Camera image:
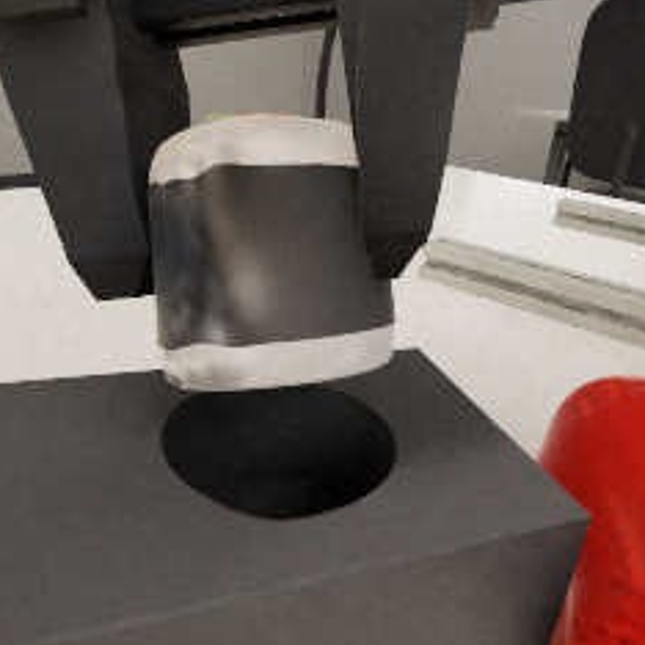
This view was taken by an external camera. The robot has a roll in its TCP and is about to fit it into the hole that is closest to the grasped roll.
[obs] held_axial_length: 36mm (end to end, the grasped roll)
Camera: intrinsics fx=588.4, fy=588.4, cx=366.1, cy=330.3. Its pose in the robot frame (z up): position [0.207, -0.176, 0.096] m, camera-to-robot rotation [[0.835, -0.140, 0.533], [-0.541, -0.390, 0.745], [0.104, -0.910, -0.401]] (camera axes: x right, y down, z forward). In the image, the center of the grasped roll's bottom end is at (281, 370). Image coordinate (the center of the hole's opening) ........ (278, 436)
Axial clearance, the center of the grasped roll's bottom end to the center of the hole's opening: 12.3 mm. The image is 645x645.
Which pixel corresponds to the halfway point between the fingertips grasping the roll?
(277, 276)
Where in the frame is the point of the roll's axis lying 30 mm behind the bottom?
(259, 169)
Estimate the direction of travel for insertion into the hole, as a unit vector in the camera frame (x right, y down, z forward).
[-0.10, 0.91, 0.40]
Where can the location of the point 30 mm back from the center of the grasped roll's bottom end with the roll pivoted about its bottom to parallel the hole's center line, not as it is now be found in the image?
(291, 168)
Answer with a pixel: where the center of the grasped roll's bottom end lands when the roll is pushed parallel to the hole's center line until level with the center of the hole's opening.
(277, 437)
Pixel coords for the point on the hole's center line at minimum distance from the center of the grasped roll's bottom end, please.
(282, 368)
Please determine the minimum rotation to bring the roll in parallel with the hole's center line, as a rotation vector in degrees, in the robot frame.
[22, -1, 0]
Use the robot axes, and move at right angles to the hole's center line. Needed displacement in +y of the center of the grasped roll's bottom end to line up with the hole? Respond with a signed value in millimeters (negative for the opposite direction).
0.4
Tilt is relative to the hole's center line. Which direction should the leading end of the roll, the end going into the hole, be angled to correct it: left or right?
left
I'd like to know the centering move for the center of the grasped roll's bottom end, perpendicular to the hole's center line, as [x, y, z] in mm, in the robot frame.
[0.3, 0.4, 0.0]
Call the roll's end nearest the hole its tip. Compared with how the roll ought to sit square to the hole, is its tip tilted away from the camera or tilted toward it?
Toward it
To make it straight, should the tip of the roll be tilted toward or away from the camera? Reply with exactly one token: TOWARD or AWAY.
AWAY
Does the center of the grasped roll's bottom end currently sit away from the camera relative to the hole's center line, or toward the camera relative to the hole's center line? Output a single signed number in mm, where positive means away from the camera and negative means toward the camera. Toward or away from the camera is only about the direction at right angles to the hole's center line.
-0.5
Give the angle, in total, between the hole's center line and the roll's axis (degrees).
22°
